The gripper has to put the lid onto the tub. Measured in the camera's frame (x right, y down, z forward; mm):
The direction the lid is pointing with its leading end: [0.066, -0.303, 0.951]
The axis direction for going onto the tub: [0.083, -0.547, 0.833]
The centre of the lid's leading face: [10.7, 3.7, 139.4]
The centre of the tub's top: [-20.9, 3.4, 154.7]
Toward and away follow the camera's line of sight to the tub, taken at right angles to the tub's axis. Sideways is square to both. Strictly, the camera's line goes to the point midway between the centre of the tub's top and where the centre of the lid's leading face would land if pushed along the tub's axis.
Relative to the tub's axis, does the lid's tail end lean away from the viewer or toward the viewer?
Toward
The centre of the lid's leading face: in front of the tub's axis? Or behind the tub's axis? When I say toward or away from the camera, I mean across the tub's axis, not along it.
In front
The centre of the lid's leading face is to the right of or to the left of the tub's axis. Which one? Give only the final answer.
Right
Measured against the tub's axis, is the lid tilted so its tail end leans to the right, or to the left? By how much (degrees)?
2.0° left
